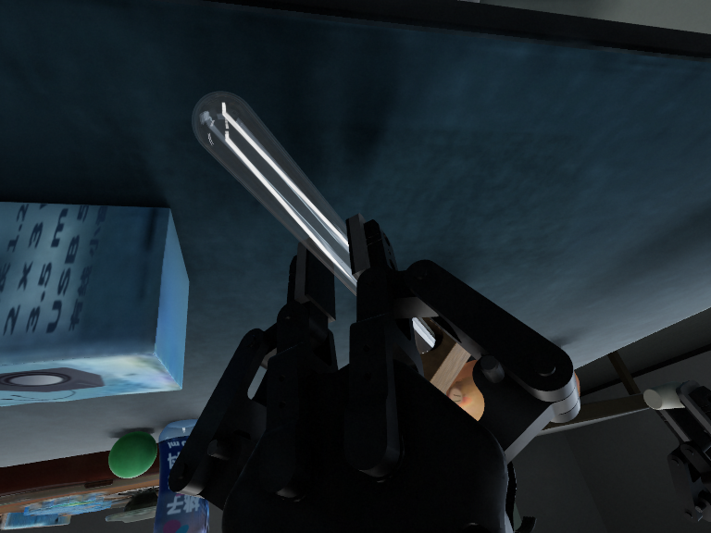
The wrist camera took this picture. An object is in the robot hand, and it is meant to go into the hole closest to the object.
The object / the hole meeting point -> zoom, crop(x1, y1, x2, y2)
crop(380, 300, 480, 400)
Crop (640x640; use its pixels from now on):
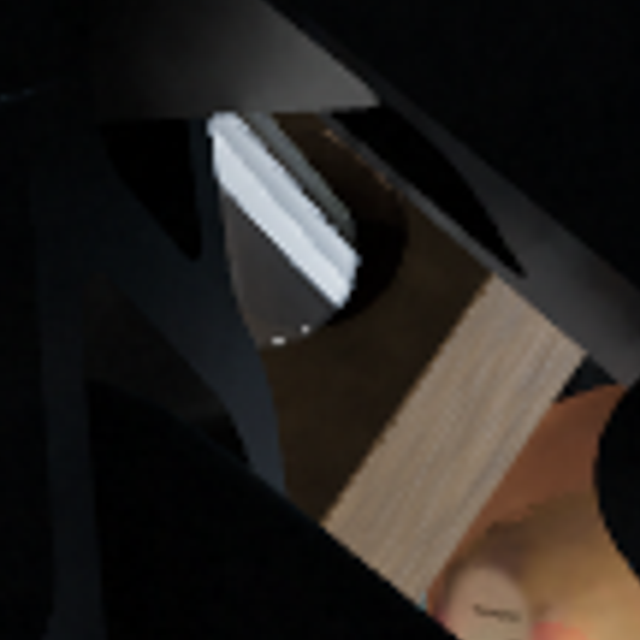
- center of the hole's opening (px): (305, 228)

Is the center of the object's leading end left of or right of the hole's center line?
left
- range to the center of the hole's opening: 27.9 cm
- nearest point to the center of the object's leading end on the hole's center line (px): (278, 193)
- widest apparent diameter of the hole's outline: 203 px
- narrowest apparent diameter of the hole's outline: 196 px
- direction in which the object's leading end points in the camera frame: [0.46, 0.51, 0.73]
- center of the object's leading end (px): (269, 260)
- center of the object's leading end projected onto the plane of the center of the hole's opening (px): (296, 292)
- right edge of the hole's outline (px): (407, 217)
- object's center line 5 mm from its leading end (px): (253, 243)

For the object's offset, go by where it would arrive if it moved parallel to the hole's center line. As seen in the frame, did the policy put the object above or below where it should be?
Below

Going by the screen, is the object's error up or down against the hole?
The error is down on the screen.
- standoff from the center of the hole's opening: 14.2 mm
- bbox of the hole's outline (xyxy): [205, 130, 407, 329]
